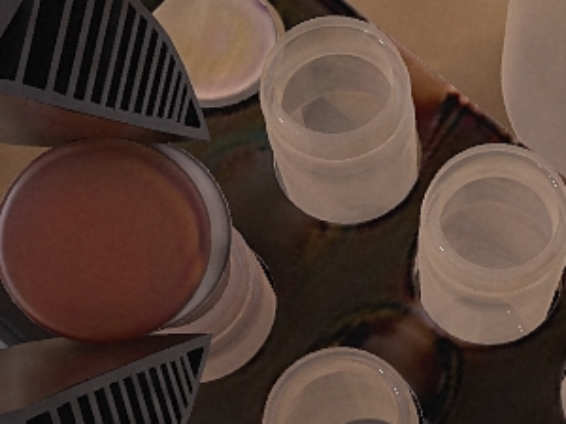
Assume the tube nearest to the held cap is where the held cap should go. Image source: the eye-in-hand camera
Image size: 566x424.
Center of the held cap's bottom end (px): (128,235)
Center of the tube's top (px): (168,268)
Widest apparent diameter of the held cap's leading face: 211 px
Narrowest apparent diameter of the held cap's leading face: 200 px
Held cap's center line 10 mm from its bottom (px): (111,238)
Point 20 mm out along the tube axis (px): (142,235)
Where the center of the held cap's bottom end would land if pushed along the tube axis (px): (169,285)
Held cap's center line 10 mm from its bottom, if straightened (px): (112,215)

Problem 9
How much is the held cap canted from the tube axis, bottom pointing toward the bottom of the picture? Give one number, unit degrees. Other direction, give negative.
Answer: -19.9

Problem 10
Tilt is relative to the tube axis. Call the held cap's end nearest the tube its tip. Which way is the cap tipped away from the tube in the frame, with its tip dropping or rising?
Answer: rising

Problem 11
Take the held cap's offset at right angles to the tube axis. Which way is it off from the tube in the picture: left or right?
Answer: Right

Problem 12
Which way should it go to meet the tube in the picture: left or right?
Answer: Left

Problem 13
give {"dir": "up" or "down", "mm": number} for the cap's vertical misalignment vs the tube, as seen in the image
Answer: {"dir": "down", "mm": 3.1}
